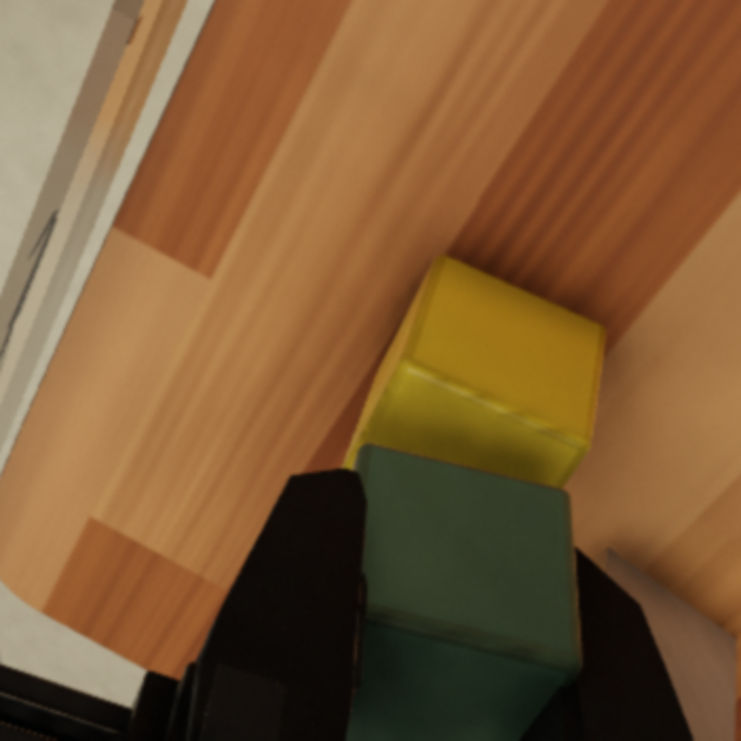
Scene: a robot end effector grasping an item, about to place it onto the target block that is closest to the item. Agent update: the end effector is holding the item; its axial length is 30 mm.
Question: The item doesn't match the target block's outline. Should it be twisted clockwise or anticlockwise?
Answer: clockwise
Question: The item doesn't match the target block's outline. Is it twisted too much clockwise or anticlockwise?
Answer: anticlockwise
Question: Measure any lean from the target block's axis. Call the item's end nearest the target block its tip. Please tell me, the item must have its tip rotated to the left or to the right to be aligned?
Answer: To the right.
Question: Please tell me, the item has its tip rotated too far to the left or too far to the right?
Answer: Too far to the left.
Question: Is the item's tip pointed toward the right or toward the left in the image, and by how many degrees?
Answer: Toward the left, 8°
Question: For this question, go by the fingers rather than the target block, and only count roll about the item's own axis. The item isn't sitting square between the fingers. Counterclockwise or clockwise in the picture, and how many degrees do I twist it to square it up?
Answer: Clockwise, 8°
